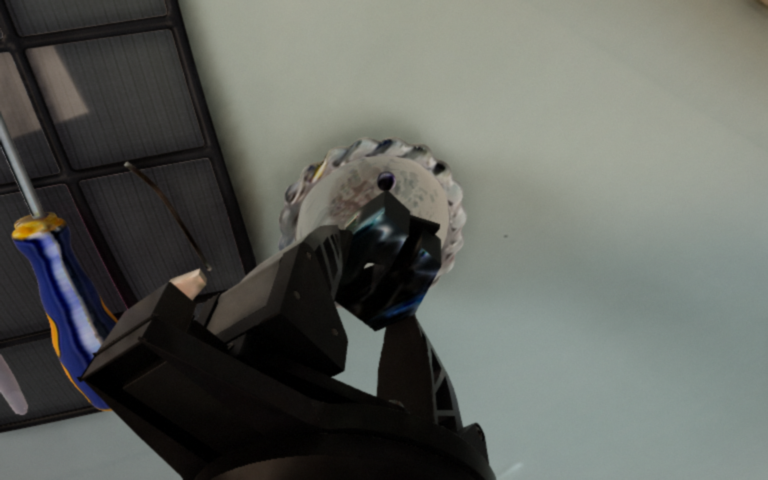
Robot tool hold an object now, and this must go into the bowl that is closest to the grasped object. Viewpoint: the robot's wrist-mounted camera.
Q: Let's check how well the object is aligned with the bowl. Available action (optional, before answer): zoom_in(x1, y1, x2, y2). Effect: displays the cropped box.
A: zoom_in(220, 70, 520, 370)
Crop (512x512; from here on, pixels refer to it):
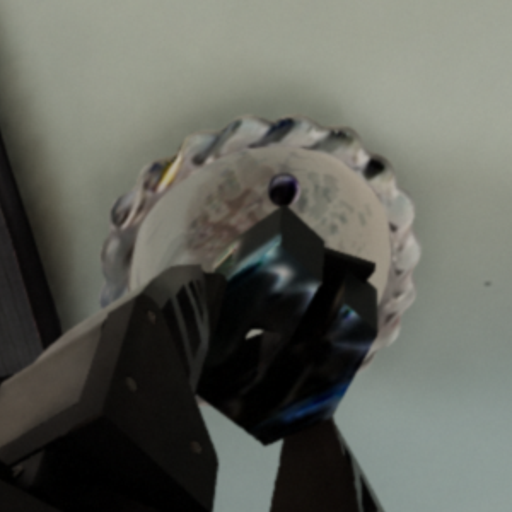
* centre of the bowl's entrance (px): (264, 277)
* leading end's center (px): (280, 312)
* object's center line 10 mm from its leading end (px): (276, 336)
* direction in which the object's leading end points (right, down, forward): [0.09, -0.57, 0.82]
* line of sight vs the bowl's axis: 26.7°
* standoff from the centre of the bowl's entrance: 21 mm
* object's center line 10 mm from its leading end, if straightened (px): (286, 331)
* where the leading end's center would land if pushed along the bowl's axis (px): (268, 277)
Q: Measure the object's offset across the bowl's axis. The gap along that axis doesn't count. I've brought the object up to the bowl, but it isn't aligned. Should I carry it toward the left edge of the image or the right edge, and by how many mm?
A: The left edge, 1 mm
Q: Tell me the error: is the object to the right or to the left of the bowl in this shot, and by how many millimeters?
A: To the right, 1 millimeter
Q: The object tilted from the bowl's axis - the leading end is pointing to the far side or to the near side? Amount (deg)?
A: 4.5° to the near side
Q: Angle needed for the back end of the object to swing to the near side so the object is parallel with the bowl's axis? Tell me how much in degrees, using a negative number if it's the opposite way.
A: 4.5
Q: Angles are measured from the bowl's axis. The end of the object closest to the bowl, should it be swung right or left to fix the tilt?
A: It should be swung left.
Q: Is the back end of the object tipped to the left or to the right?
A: left
